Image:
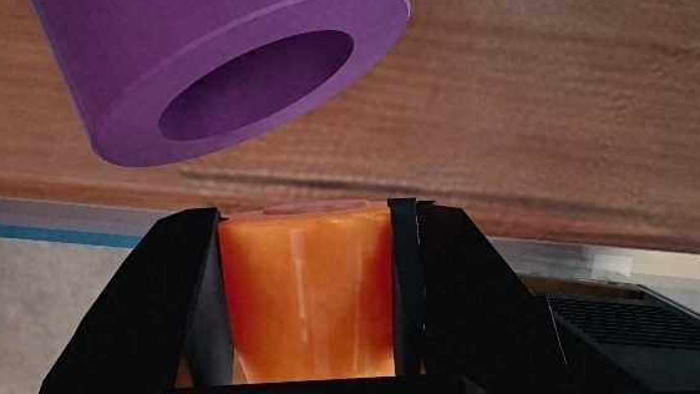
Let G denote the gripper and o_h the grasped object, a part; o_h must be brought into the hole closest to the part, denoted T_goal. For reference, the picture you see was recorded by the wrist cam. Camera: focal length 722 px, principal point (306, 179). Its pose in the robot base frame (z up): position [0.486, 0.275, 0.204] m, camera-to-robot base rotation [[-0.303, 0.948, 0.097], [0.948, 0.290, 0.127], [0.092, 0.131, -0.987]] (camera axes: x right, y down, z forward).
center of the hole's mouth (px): (257, 89)
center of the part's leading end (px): (310, 204)
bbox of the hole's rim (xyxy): [157, 30, 354, 140]
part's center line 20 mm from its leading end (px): (319, 320)
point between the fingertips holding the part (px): (312, 252)
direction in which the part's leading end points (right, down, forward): [-0.08, -1.00, -0.01]

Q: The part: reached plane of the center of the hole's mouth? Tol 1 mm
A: no
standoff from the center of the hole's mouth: 22 mm
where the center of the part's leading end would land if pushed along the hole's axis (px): (255, 91)
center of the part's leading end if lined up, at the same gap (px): (312, 202)

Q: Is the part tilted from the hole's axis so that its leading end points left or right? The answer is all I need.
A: right

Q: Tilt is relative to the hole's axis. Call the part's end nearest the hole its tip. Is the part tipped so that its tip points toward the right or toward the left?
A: Its tip points toward the right.

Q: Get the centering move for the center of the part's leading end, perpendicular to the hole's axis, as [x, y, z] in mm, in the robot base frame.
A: [-0.4, 0.3, 0.3]

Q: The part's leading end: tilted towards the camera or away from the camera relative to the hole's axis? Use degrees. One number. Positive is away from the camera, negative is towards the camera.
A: -11

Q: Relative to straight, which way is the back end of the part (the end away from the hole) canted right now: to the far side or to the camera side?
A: Far side

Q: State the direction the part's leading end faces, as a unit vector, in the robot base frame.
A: [-0.92, -0.37, -0.13]
